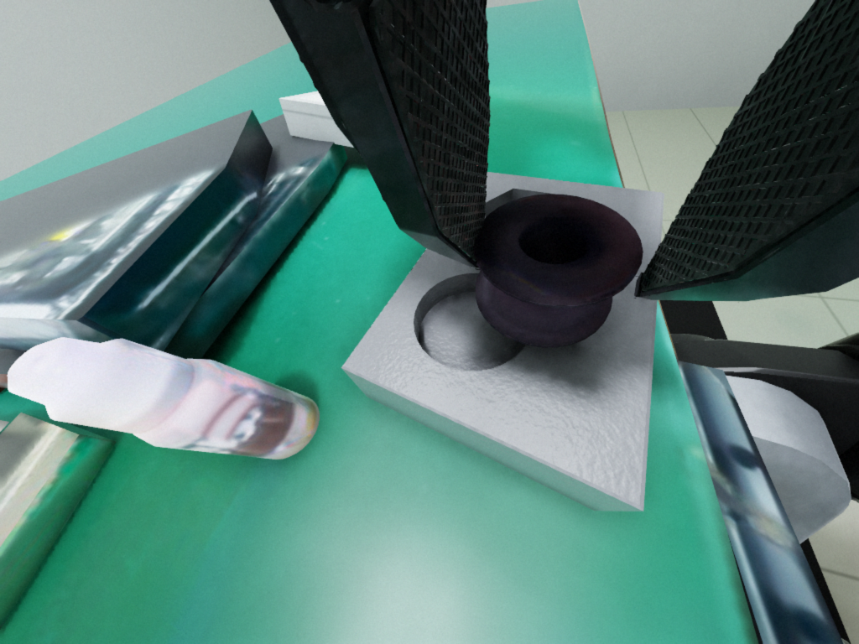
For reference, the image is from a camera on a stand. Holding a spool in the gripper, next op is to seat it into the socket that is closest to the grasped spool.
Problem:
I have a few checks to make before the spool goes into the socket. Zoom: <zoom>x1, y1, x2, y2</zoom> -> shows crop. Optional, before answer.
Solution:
<zoom>310, 110, 740, 540</zoom>
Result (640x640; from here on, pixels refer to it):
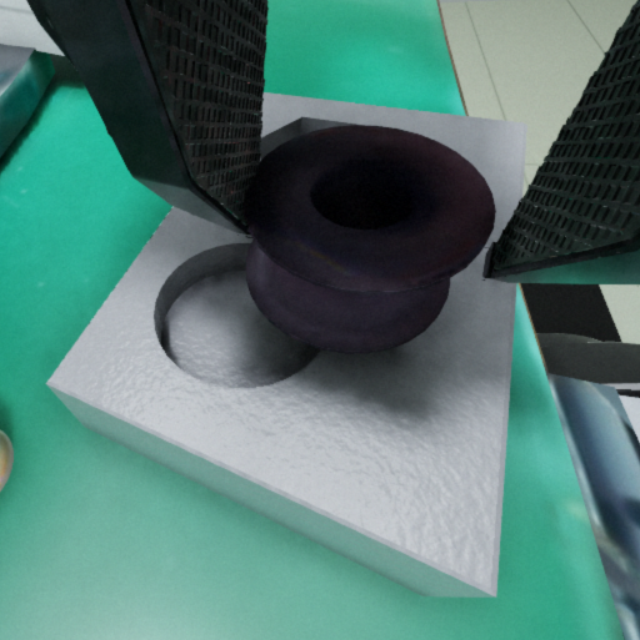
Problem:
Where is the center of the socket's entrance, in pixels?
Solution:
(240, 306)
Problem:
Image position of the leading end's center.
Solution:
(341, 268)
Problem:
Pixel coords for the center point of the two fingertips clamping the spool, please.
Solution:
(348, 241)
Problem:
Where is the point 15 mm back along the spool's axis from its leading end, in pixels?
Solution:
(363, 201)
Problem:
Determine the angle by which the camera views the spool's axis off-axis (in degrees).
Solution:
41.8°
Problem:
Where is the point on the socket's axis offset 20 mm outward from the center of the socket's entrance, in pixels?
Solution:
(241, 236)
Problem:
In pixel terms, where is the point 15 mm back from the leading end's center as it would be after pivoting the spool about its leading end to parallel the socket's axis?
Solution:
(363, 199)
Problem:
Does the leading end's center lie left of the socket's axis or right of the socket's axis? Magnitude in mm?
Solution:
right, 17.2 mm
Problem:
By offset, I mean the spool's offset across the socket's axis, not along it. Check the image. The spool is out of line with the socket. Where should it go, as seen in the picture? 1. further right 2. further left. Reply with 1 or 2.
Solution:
2
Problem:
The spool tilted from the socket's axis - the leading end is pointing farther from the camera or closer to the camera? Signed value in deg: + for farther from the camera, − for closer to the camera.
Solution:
+1.3
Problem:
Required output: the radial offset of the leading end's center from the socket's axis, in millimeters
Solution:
17.4 mm
